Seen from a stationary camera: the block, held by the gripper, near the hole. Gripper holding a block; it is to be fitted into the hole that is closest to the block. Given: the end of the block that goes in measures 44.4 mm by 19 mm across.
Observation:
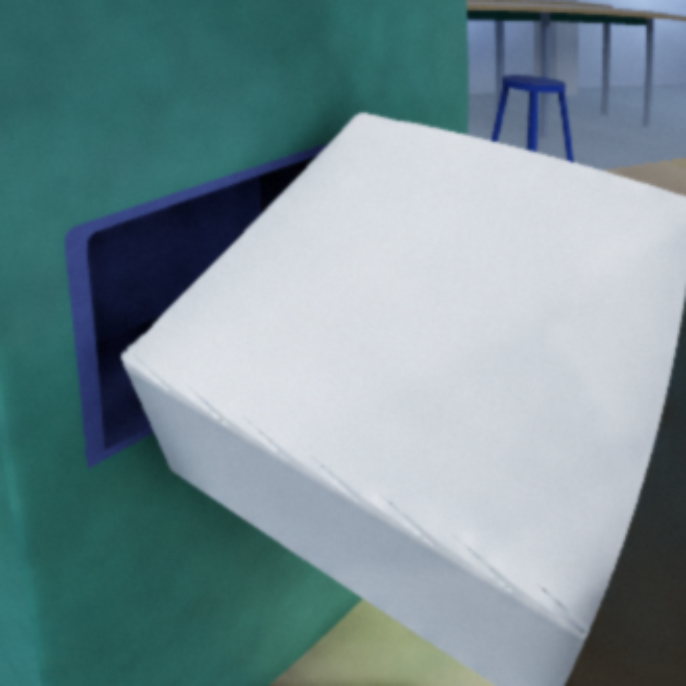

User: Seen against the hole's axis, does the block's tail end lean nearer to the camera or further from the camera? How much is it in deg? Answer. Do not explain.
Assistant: 3° further
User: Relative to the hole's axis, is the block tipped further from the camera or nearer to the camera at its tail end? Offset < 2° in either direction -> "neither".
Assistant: further
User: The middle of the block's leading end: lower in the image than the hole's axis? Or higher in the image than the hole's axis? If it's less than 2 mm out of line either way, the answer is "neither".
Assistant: neither
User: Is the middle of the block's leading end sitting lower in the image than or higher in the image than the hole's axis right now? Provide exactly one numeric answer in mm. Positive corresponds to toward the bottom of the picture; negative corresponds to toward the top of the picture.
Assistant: -0.1
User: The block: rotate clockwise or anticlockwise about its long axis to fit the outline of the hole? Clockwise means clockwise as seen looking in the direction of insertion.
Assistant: clockwise
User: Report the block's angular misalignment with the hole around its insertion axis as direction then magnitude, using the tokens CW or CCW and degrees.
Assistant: CCW 22
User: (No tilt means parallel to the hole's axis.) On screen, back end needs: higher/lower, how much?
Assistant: Higher, 2°
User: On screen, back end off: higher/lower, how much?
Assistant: Lower, 2°
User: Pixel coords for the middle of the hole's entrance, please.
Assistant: [259, 275]
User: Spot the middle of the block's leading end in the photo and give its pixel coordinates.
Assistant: [271, 277]
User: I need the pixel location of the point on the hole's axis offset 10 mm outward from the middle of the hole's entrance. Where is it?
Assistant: [330, 298]
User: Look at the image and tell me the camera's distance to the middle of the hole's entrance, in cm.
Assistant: 8.5 cm
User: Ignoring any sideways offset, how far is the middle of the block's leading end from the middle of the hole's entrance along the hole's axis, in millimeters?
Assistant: 2.2 mm
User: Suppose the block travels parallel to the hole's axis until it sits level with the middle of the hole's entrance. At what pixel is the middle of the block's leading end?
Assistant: [256, 273]
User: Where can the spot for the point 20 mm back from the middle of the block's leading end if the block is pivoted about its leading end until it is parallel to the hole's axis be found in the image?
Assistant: [428, 330]
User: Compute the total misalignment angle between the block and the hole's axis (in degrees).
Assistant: 4
